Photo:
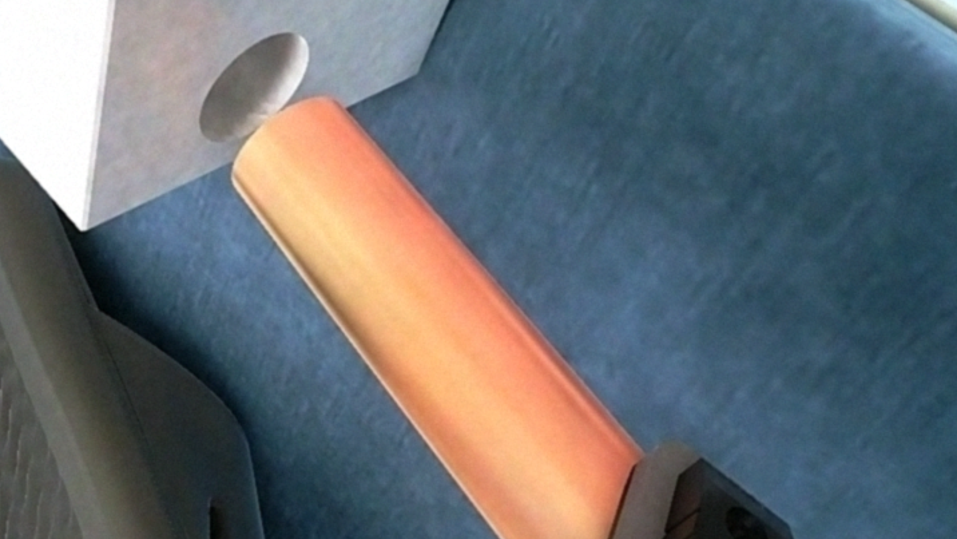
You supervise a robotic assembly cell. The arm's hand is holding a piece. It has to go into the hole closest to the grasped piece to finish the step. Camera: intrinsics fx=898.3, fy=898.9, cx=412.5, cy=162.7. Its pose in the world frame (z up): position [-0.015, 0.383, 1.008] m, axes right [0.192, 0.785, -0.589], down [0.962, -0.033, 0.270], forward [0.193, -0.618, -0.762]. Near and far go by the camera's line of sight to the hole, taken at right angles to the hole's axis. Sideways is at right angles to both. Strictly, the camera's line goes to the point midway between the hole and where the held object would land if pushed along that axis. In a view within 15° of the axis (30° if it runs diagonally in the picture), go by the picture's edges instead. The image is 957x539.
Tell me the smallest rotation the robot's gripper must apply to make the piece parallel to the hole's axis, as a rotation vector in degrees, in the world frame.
[-4, 4, 3]

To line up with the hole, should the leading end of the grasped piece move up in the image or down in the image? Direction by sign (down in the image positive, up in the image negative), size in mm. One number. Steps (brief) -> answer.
Leading end at (287, 144), hole at (256, 89)
Gap along the axis ≈ 11.0 mm
Pushed straight in, it lands at (248, 106)
Its miss has a component of 17.6 px down in the image
Scale that way ≈ 5.41 px/mm
Offset = 17.6 / 5.41 = 3.3 mm
So: -3.3

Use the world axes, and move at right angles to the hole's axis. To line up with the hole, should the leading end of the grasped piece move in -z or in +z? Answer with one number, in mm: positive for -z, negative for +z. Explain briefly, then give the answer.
Move down in the image ≈ -3.3 mm, along [0.54, -0.52, 0.66]
Move away from the camera ≈ -2.7 mm, along [0.47, -0.46, -0.75]
z: -3.3 × 0.66 + -2.7 × -0.75 = -0.2 mm
So: 0.2

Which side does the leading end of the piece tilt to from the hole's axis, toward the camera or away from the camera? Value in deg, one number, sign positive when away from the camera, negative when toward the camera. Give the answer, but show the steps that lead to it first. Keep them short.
Leading end at (287, 144)
50 mm back along its center line: (460, 357)
If it were straight, that would be at (484, 337)
The difference has a component of 1.7 px toward the camera
At about 0.81 px/mm, that's 1.7 / 0.81 = 2.1 mm
Its rear end leans asin(2.1 / 50) = 2° that way, so its leading end points away from the camera
So: 2

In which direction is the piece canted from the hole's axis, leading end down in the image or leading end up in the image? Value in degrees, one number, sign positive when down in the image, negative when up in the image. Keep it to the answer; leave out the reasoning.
-6

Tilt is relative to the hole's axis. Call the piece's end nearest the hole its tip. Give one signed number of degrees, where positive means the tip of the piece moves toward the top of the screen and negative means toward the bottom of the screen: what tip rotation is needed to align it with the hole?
-6

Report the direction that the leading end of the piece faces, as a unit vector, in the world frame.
[-0.73, -0.68, -0.10]

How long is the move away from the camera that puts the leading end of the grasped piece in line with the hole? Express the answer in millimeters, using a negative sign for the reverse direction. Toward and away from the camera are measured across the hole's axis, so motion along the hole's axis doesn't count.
-2.7

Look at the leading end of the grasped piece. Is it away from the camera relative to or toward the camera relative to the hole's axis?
away
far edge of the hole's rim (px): (278, 111)
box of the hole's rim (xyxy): [199, 32, 308, 142]
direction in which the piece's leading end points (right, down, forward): [-0.61, -0.70, 0.36]
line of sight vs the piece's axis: 63°
